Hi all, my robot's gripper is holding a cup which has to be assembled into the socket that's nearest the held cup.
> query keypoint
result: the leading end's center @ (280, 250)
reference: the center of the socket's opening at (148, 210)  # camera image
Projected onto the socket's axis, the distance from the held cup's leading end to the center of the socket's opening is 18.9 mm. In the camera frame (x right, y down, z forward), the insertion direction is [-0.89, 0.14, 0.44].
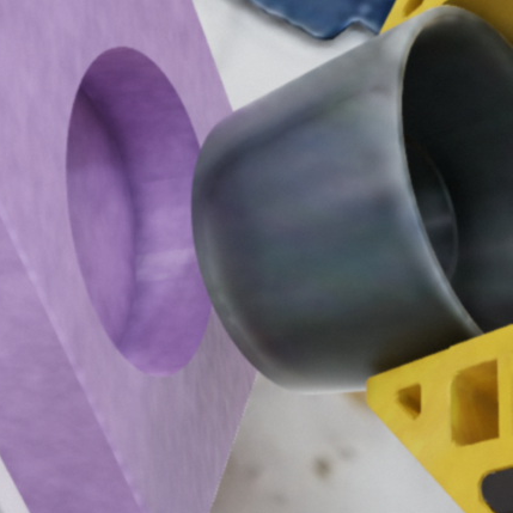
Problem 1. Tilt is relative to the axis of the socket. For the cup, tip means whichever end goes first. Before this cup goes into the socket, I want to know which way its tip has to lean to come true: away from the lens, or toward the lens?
Toward the lens
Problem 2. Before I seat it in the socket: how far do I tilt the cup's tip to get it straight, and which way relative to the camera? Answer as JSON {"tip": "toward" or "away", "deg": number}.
{"tip": "toward", "deg": 15}
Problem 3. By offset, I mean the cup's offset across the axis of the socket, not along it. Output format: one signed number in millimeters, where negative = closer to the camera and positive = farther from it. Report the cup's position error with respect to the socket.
11.4
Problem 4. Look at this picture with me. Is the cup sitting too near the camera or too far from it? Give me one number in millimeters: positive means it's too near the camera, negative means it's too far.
-11.4 mm
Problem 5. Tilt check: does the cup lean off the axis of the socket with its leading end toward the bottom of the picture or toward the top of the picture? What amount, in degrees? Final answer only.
down, 8 degrees
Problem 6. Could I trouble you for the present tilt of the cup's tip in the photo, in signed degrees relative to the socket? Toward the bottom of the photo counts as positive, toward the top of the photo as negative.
+8°
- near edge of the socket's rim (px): (69, 217)
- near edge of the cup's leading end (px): (192, 270)
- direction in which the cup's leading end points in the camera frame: [-0.72, 0.26, 0.64]
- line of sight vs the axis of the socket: 65 degrees
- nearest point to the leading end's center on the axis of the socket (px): (248, 195)
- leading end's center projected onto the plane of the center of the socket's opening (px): (183, 262)
